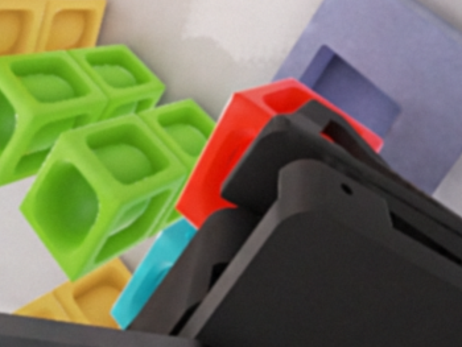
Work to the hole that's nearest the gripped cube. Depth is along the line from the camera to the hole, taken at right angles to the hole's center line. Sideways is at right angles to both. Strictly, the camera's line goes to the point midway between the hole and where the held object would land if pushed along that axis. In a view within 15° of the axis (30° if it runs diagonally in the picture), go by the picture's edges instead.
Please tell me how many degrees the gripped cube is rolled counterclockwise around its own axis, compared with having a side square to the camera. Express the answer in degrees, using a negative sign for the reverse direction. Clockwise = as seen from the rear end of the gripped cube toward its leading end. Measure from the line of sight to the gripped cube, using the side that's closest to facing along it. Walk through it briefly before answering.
Across its leading end, its midline runs from (266, 123) to (358, 191)
Square to the camera, that would run from (283, 104) to (340, 211)
So it's rolled about 27° counterclockwise
So: 27
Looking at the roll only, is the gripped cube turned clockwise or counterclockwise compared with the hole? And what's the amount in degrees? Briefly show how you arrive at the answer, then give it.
Across its leading end, its midline runs from (266, 123) to (358, 191)
Matched to the hole, that would run from (269, 118) to (354, 197)
So it's rolled about 6° counterclockwise
So: 6° counterclockwise
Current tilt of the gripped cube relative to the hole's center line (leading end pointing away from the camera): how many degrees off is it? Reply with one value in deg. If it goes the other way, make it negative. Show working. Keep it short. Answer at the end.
If it were straight, the gripped cube would be seen about 30° from end-on
It's seen about 27° from end-on
Its rear end leans 30 - 27 = 3° towards the camera, so its leading end points away from the camera
So: 3
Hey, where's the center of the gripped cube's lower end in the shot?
(310, 156)
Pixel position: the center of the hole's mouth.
(334, 114)
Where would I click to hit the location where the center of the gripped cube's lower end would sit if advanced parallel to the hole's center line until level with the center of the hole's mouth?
(344, 134)
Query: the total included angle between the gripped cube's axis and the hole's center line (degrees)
3
